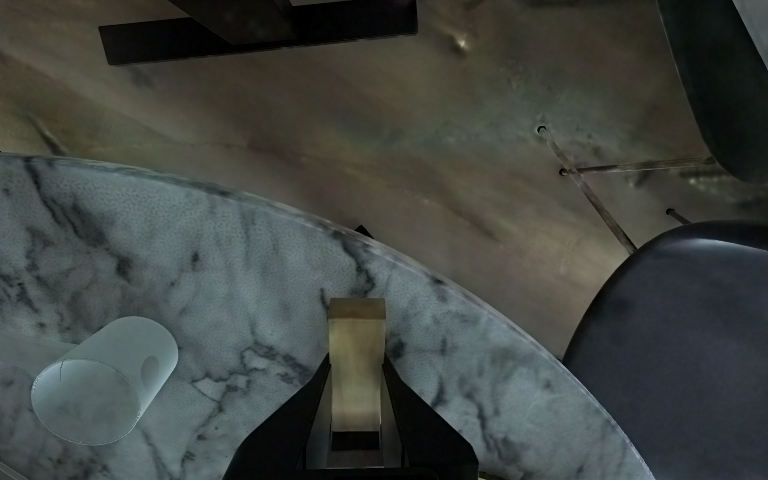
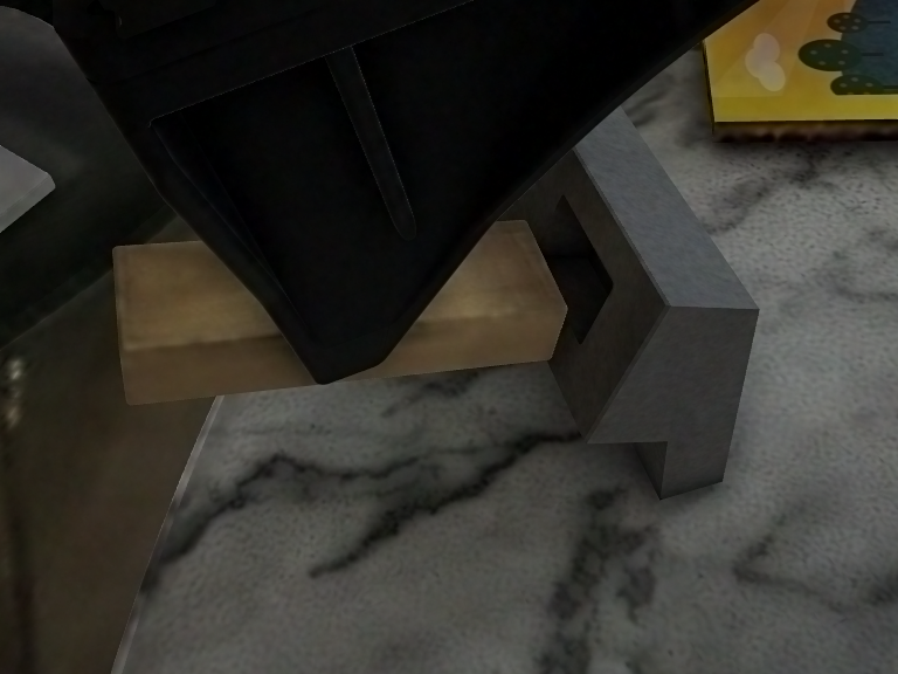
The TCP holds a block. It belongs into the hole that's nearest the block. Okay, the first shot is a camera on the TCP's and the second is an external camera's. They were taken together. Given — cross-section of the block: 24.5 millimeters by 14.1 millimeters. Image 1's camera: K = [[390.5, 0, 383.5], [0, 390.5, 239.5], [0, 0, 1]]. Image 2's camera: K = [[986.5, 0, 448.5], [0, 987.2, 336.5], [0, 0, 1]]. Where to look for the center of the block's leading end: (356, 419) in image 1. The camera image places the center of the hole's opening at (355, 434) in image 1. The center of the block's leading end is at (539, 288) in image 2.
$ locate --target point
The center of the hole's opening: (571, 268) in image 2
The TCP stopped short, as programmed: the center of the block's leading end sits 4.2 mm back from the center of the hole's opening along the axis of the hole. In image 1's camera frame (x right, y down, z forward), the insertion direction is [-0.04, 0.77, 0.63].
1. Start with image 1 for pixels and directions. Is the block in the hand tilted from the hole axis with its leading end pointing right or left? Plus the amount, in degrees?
left, 1°

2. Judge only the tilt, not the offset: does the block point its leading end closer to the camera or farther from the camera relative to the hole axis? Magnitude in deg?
closer, 10°

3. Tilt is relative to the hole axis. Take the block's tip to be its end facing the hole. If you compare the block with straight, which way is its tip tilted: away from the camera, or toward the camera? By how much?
Toward the camera, 10 degrees

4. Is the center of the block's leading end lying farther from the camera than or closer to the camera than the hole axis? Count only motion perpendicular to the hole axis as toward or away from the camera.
farther

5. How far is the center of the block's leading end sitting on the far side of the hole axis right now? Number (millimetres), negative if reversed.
5.8

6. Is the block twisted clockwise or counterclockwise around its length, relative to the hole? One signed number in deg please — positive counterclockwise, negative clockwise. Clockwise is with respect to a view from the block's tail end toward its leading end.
-1
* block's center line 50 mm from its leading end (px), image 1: (357, 350)
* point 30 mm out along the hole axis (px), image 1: (355, 405)
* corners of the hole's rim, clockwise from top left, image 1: (331, 420), (379, 419), (380, 449), (329, 451)
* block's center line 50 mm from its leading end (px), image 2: (273, 311)
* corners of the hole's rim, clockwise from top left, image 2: (562, 192), (614, 284), (580, 346), (534, 253)
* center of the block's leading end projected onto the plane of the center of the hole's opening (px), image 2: (558, 289)
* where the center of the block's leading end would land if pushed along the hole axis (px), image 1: (356, 423)

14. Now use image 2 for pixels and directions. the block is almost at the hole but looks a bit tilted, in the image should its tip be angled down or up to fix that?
its tip should be angled down.

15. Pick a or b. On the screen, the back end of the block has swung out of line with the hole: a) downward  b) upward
a

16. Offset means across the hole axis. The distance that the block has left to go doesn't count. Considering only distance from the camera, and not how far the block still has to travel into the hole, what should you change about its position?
Move it closer to the camera

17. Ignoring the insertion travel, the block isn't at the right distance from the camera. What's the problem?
It's too far from the camera.

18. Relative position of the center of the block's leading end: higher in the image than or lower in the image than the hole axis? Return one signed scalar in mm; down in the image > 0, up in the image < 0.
4.1
